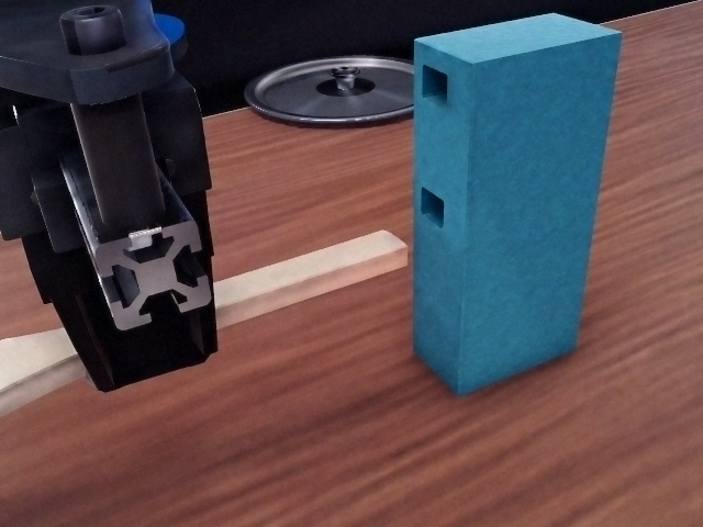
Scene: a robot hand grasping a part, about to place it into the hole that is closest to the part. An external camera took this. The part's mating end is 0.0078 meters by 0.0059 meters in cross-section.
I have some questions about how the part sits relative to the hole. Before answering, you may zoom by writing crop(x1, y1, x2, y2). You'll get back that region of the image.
crop(260, 110, 490, 340)
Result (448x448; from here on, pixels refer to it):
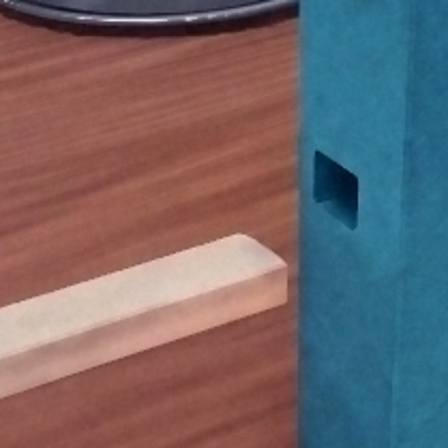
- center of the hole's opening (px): (335, 190)
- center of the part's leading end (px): (270, 266)
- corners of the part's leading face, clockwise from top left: (254, 228), (290, 263), (287, 305), (252, 269)
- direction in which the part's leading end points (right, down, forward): [0.88, -0.28, 0.37]
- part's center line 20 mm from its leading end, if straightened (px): (103, 318)
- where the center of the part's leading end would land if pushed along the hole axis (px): (347, 242)
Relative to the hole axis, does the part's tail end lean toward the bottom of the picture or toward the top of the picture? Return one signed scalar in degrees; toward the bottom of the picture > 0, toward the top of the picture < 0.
1
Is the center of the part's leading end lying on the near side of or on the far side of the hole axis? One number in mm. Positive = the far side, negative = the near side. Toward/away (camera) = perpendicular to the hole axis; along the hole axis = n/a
0.7
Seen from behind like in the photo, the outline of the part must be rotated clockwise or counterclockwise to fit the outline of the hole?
counterclockwise
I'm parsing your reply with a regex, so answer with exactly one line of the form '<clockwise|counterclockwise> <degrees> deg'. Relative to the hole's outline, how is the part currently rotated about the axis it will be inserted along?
clockwise 6 deg
